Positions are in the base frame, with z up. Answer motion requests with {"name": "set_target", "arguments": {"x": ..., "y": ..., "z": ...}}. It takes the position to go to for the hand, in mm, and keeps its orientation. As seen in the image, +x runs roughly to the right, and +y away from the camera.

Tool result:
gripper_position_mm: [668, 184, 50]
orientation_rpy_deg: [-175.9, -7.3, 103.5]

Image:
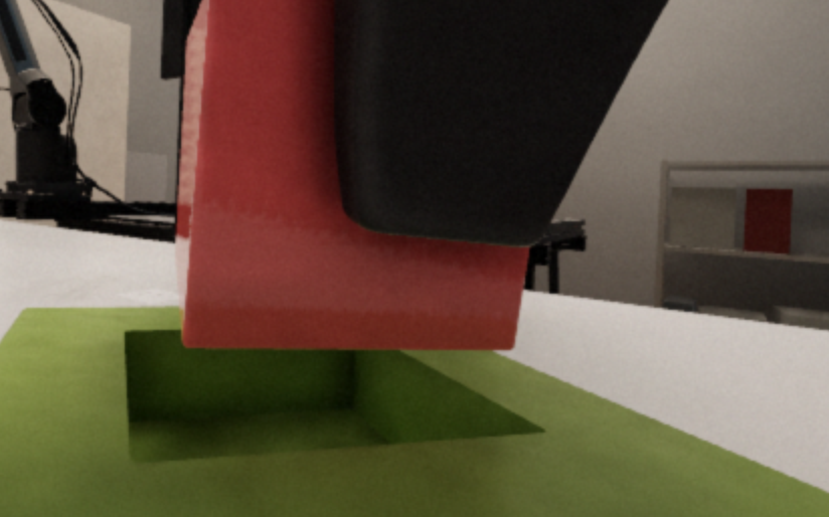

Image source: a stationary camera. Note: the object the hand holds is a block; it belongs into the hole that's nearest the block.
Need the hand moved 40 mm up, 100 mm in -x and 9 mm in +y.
{"name": "set_target", "arguments": {"x": 568, "y": 193, "z": 90}}
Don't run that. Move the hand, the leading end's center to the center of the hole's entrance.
{"name": "set_target", "arguments": {"x": 665, "y": 178, "z": 40}}
